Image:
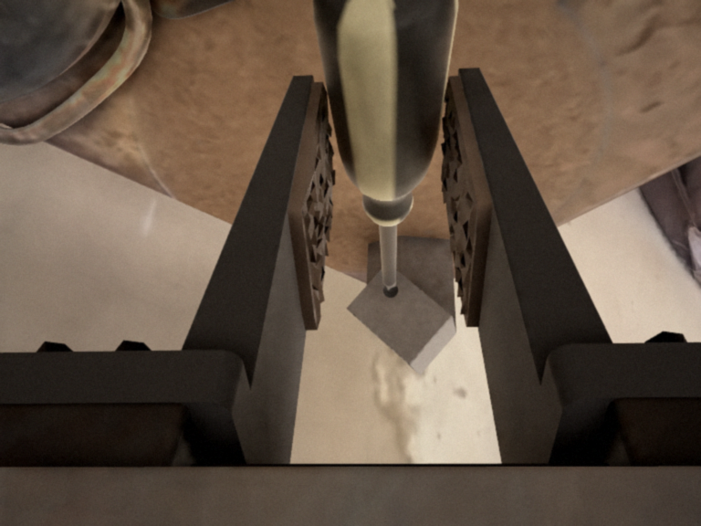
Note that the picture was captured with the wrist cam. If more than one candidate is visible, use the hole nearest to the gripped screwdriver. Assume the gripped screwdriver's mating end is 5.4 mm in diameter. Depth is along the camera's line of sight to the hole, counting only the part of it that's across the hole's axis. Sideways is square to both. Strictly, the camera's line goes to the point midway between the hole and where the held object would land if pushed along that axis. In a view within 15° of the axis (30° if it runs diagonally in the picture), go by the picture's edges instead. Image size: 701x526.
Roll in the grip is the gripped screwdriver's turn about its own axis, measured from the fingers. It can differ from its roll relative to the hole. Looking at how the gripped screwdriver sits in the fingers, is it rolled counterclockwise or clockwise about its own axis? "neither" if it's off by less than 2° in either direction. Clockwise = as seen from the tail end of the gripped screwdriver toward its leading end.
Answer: Counterclockwise
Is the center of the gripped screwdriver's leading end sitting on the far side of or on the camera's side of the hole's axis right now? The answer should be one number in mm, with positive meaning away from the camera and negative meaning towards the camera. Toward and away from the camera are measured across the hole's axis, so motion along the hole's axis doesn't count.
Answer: -0.5
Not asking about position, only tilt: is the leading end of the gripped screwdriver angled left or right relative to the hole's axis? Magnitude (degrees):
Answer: Left, 6.8°
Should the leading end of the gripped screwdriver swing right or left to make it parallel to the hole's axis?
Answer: Right
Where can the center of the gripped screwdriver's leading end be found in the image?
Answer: (389, 287)
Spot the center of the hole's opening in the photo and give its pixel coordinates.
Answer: (390, 290)
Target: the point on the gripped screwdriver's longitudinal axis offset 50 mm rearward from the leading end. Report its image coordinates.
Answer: (388, 253)
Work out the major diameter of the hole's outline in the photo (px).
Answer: 15 px
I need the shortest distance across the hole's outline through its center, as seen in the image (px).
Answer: 14 px
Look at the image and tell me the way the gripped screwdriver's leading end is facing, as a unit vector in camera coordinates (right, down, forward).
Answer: [0.07, 0.27, 0.96]
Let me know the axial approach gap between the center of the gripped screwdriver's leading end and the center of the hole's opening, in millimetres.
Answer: 6.8 mm
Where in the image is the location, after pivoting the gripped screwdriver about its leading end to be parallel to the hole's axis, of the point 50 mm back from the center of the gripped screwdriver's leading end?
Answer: (369, 254)
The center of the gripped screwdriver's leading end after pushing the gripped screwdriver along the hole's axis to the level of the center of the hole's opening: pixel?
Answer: (391, 291)
